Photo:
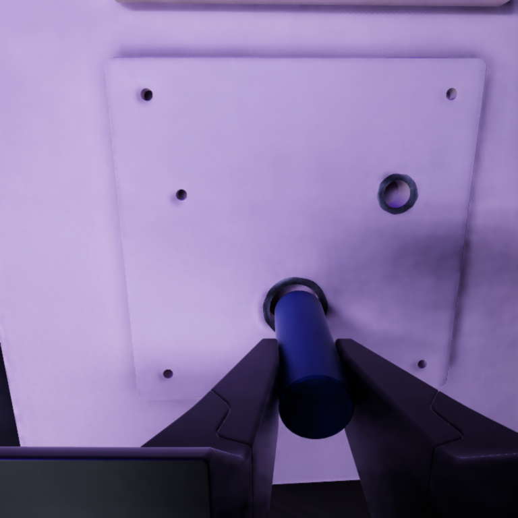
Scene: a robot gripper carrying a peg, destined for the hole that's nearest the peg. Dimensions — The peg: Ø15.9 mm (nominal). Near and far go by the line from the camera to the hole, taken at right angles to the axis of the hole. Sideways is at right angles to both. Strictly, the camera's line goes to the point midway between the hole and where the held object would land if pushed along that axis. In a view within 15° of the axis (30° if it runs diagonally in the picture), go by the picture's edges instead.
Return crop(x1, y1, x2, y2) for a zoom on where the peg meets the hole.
crop(210, 260, 380, 430)
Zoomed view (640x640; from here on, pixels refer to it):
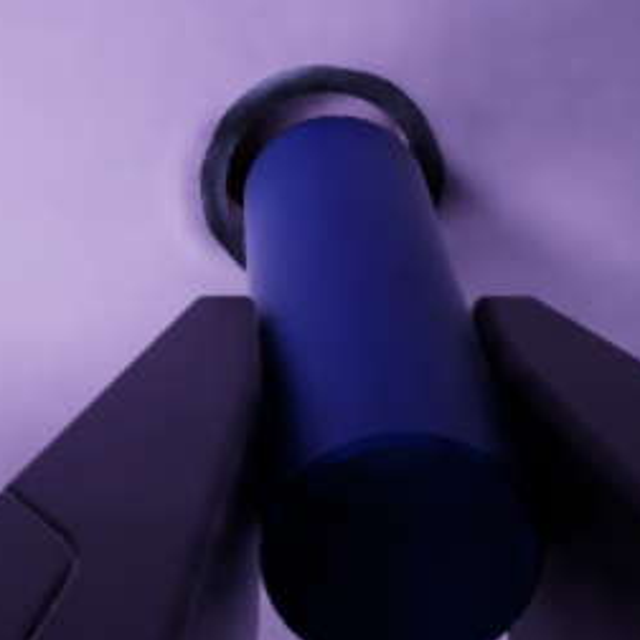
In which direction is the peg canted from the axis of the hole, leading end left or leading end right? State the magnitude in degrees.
right, 5°
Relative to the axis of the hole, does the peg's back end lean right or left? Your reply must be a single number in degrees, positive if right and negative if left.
-5
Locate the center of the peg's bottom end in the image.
[334, 198]
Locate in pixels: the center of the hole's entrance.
[321, 183]
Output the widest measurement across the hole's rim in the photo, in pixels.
191 px
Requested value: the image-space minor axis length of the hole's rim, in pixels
176 px
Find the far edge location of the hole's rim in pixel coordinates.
[353, 264]
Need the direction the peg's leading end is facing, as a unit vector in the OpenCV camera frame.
[0.02, -0.28, 0.96]
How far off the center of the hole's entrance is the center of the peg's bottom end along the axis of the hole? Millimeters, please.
3 mm
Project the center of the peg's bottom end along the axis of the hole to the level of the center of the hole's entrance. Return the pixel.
[329, 184]
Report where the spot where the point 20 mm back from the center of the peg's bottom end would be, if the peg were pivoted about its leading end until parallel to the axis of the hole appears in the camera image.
[375, 301]
